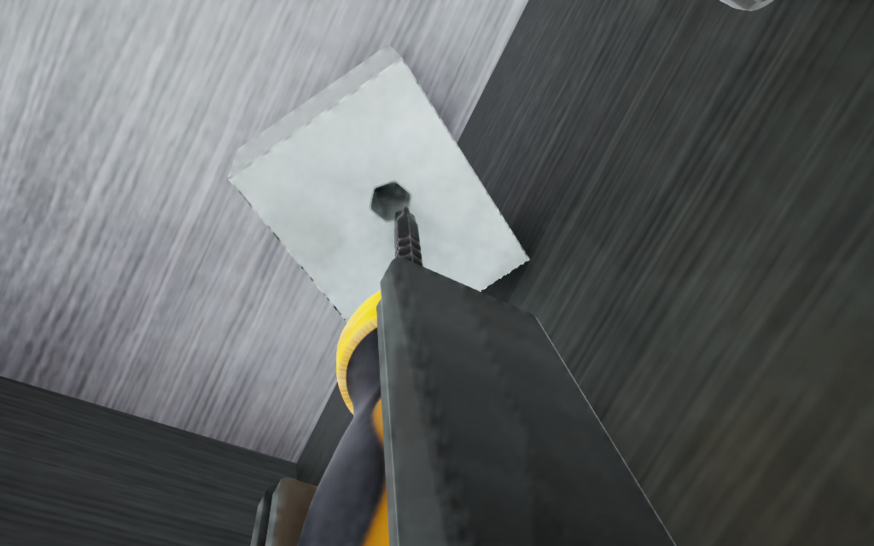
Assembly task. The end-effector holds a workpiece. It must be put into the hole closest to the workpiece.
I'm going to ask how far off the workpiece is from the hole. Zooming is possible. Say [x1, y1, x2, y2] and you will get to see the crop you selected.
[330, 160, 440, 270]
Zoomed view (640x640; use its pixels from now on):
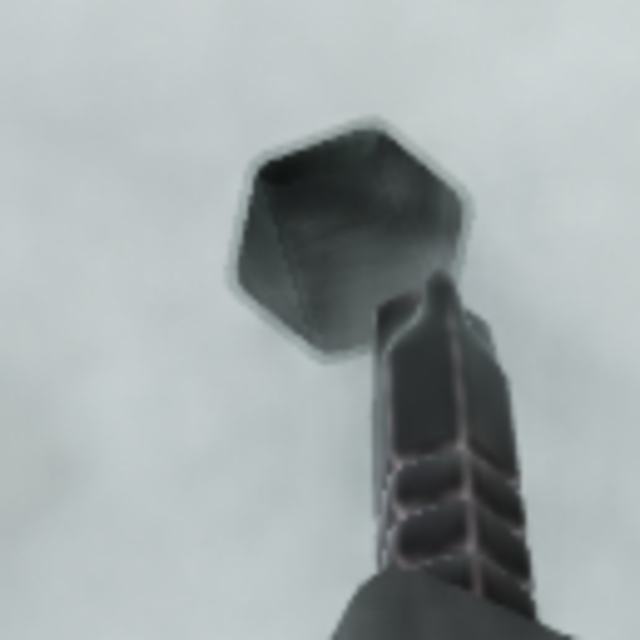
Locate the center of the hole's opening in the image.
(350, 241)
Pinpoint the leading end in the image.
(430, 291)
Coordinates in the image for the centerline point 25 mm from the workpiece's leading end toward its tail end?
(449, 502)
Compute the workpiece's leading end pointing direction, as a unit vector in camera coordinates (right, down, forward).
[-0.07, -0.41, 0.91]
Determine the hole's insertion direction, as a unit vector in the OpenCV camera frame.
[-0.17, -0.40, 0.90]
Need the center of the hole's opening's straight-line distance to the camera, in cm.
19.8 cm
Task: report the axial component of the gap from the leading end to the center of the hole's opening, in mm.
14 mm
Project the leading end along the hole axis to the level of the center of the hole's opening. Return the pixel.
(393, 199)
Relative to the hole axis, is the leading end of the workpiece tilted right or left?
right
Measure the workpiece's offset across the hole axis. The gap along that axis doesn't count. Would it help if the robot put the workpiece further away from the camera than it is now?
Yes
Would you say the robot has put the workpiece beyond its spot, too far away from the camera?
No
